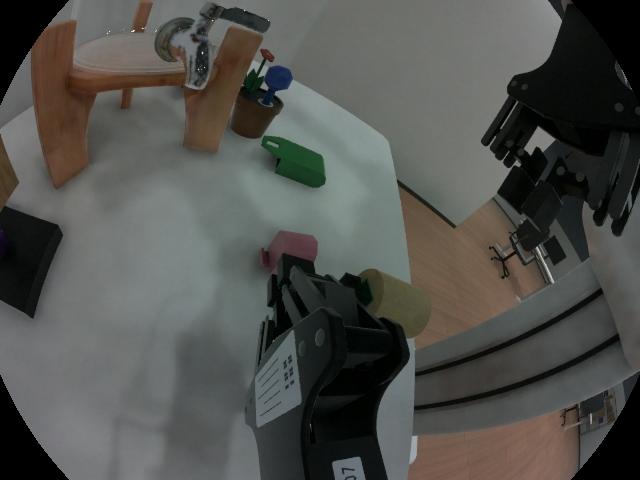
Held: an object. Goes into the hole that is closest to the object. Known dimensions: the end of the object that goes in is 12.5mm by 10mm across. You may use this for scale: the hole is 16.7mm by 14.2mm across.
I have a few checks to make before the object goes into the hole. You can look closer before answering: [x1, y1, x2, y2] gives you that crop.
[310, 240, 410, 340]
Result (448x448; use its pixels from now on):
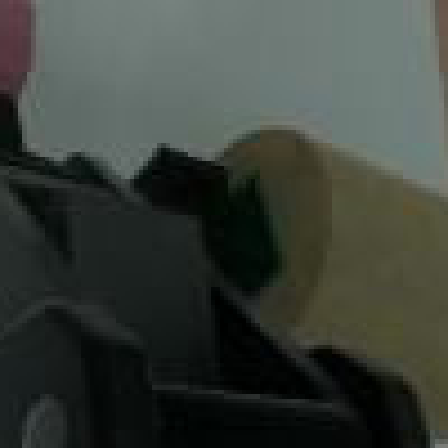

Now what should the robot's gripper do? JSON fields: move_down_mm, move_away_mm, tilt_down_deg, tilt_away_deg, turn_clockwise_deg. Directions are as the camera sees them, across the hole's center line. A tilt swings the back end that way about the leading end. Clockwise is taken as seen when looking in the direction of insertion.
{"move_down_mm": 3.1, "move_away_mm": -4.6, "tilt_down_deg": -2, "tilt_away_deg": -3, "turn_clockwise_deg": -7}
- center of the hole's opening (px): [234, 254]
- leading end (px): [213, 222]
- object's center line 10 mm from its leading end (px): [151, 201]
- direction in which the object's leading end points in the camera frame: [0.89, 0.35, 0.29]
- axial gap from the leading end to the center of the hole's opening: 2.2 mm
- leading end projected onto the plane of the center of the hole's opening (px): [225, 226]
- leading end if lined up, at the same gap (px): [222, 249]
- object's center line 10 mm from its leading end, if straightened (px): [153, 199]
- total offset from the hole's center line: 5.5 mm
